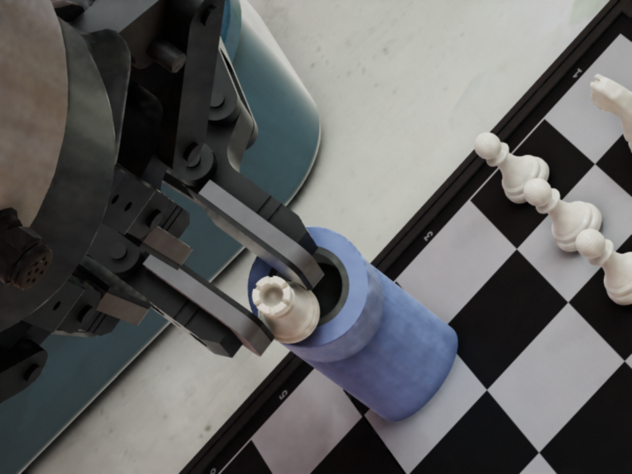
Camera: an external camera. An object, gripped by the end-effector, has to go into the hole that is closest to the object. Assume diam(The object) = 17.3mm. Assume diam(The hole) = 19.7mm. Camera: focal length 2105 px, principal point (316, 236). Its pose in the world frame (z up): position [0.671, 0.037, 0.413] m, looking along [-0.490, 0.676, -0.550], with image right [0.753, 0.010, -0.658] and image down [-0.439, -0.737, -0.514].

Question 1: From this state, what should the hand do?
Shift the object 4.1 mm right and 8.5 mm up in the image. Then guide it straight in.
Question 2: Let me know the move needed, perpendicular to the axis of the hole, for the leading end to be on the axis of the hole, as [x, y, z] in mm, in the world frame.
[6.3, 6.9, 1.2]
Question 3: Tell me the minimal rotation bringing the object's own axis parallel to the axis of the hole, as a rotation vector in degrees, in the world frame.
[1, -1, -1]
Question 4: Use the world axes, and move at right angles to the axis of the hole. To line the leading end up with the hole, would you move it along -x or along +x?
+x
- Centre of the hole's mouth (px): (307, 286)
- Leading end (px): (289, 313)
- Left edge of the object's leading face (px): (259, 314)
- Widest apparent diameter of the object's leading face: 62 px
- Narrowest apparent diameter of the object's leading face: 59 px
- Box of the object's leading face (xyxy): [259, 283, 320, 343]
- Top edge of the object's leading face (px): (290, 283)
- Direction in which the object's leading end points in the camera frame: [0.16, 0.21, 0.96]
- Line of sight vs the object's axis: 14.1°
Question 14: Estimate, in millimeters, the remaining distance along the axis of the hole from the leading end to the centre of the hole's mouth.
Can't tell exactly when looking along the axis: about 0 to 25 mm. A look from the side would help.
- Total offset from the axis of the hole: 9.4 mm
